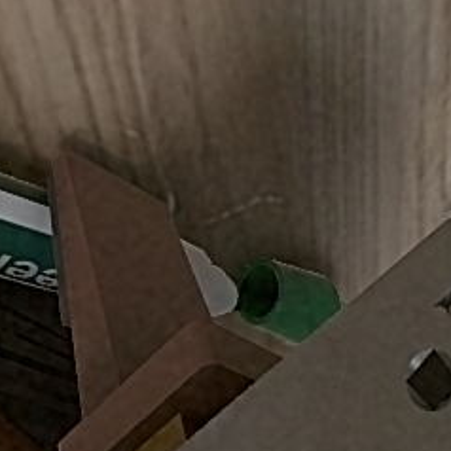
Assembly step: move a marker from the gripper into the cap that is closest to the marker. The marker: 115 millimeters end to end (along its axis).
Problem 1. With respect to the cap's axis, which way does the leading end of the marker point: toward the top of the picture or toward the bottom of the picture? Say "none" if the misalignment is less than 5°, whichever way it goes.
none
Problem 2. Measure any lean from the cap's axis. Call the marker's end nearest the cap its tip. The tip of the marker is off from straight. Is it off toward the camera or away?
away
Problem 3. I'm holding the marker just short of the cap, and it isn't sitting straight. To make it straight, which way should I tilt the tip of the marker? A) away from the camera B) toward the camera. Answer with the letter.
B
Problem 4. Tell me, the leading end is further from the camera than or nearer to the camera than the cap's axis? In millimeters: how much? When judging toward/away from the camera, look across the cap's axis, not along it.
Further, 1.7 mm
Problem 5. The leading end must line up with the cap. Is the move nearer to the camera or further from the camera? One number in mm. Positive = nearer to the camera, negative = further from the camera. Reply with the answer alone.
1.7
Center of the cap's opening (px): (258, 291)
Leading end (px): (245, 303)
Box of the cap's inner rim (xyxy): [239, 264, 278, 318]
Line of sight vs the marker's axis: 40°
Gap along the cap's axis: 1.3 mm
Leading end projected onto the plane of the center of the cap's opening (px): (249, 304)
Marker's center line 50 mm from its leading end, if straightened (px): (77, 243)
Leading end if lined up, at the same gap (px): (254, 289)
